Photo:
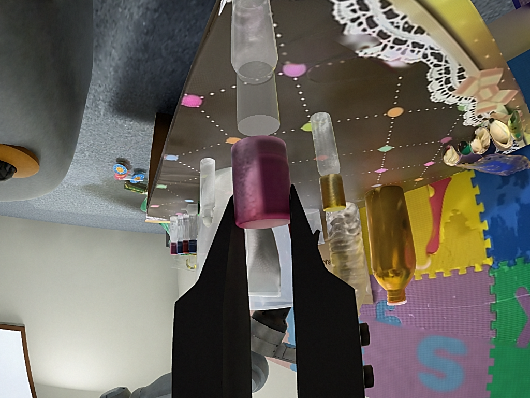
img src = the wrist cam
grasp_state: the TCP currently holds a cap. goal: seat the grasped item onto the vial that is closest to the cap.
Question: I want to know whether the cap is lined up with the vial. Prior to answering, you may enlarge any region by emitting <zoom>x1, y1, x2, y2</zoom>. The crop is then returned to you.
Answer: <zoom>170, 80, 360, 270</zoom>
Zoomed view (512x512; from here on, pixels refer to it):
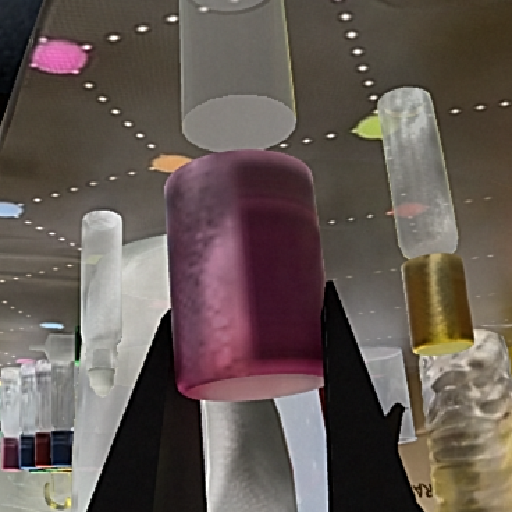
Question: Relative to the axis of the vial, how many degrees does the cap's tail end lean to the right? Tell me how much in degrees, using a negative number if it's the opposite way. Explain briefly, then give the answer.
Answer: Leading end at (238, 184)
20 mm back along its center line: (254, 356)
If it were straight, that would be at (249, 357)
The difference has a component of 5.1 px to the right
At about 9.54 px/mm, that's 5.1 / 9.54 = 0.5 mm
Its tail end leans asin(0.5 / 20) = 1° that way, so its leading end points to the left
=> +1
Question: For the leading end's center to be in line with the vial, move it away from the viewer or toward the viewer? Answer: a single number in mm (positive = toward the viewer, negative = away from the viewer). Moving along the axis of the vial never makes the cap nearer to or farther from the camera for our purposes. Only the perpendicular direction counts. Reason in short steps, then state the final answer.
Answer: Leading end at (238, 184), vial at (239, 125)
Gap along the axis ≈ 4.5 mm
Pushed straight on, it lands at (236, 150)
Its miss has a component of 24.1 px away from the viewer
Scale that way ≈ 4.41 px/mm
Offset = 24.1 / 4.41 = 5.5 mm
=> +5.5
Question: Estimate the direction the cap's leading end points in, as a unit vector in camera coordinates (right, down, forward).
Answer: [-0.09, -0.96, 0.27]
